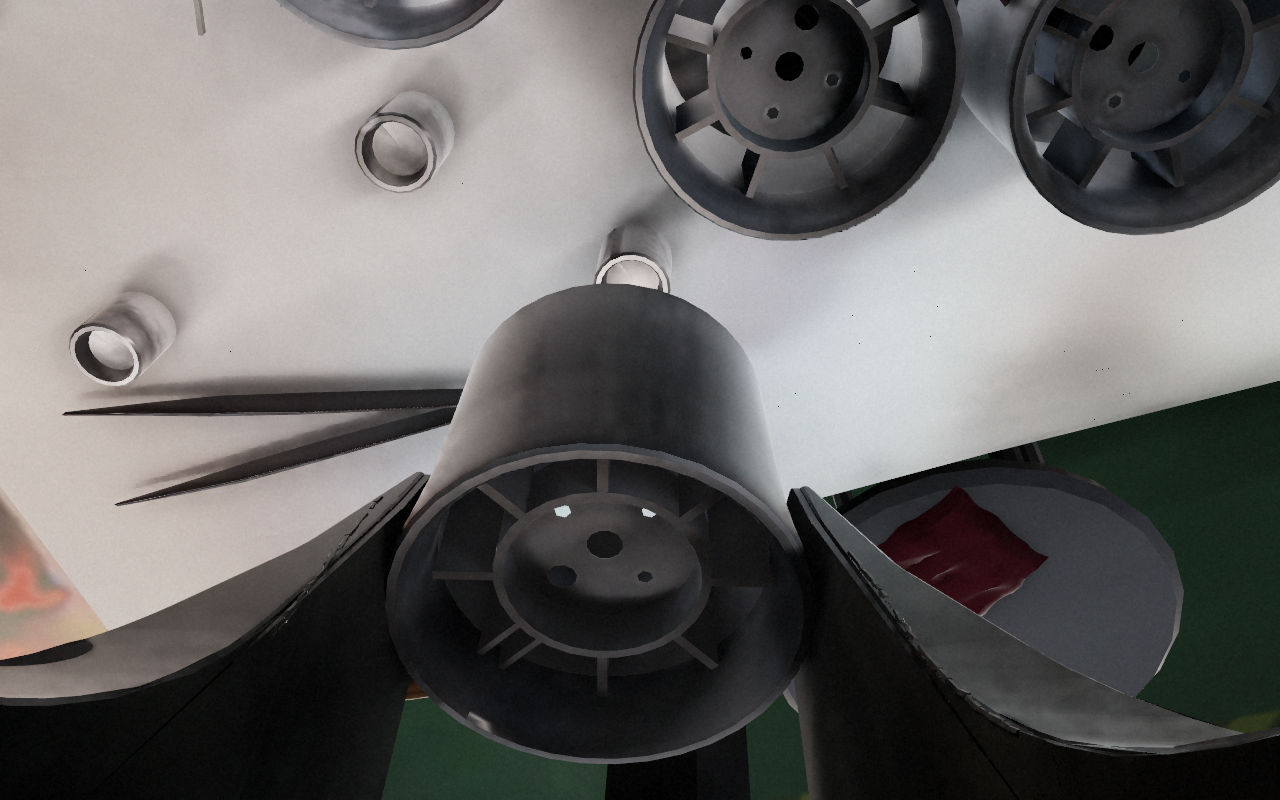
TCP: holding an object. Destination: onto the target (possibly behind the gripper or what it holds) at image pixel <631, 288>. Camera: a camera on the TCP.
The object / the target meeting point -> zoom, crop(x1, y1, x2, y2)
crop(230, 160, 820, 750)
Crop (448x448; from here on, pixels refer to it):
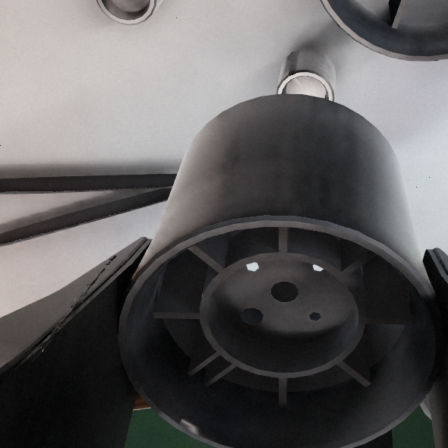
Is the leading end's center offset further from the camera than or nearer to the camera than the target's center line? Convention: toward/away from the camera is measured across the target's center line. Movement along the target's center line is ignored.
nearer
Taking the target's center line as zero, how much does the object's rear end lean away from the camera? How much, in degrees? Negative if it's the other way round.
0
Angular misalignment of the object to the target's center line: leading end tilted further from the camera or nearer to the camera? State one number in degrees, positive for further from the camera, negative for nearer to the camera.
0
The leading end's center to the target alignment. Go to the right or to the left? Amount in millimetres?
0 mm
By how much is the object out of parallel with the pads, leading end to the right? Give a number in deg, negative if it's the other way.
-1
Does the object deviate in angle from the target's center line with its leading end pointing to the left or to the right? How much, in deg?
left, 2°
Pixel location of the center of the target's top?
(304, 97)
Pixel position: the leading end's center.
(291, 196)
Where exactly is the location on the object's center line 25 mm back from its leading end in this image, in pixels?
(286, 263)
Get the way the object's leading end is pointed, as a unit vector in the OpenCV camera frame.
[0.01, -0.52, 0.85]
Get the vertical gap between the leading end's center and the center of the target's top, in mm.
59 mm
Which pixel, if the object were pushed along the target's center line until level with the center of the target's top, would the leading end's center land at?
(304, 91)
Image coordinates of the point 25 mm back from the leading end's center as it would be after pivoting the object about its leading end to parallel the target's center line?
(282, 261)
